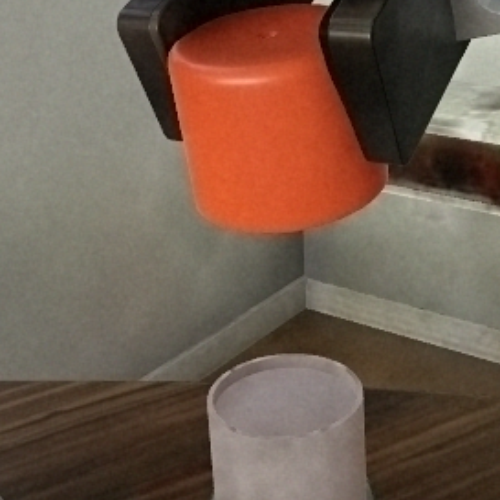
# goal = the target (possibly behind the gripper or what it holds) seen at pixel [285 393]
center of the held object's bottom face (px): (292, 184)
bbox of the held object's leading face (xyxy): [196, 142, 388, 234]
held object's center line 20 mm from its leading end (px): (269, 44)
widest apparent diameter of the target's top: 156 px
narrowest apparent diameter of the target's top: 85 px
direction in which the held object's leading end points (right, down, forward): [0.13, 0.90, 0.43]
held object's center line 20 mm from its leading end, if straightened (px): (284, 38)
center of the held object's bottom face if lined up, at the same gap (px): (272, 177)
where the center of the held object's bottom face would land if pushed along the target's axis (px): (303, 404)
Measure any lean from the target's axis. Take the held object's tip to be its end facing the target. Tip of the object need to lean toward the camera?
Yes
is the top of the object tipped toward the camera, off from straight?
yes
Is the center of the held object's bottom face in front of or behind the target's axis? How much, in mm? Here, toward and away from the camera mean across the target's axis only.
in front, 3.4 mm
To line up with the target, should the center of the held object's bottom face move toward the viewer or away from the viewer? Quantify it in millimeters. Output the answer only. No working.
away, 3.4 mm
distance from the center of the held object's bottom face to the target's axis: 4.3 mm
